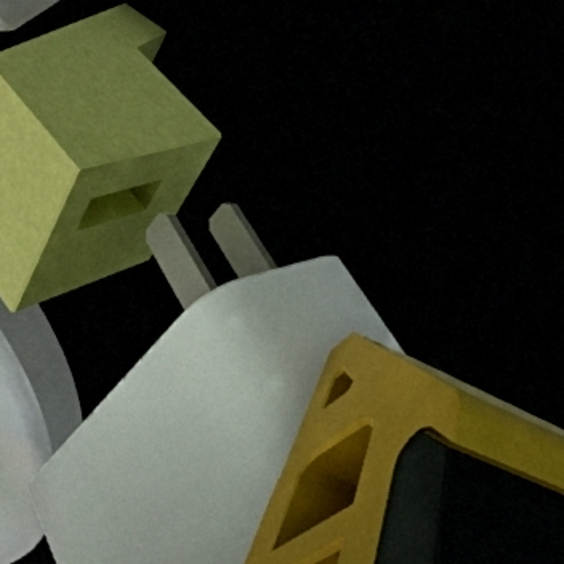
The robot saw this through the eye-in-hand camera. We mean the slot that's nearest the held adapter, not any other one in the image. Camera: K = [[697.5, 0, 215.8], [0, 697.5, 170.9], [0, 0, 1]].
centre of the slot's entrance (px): x=120, y=204
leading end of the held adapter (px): x=189, y=215
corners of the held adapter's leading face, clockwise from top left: x=162, y=208, x=232, y=197, x=212, y=222, x=142, y=234
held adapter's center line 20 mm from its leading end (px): x=258, y=330
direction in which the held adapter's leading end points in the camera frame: [-0.49, -0.76, 0.42]
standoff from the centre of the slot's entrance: 10.4 mm
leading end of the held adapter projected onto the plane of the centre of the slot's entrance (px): x=147, y=169
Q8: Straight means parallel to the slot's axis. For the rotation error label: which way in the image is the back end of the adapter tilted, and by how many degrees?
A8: Left, 10°
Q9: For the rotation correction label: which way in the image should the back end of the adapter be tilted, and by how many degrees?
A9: Right, 10°
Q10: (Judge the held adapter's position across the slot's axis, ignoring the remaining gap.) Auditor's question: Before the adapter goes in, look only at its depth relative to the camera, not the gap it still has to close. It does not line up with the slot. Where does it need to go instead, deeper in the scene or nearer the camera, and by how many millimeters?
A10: Deeper in the scene, 3.4 mm
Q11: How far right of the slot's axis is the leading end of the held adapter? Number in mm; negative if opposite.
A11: 6.8
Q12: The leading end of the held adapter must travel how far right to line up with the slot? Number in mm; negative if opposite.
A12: -6.8
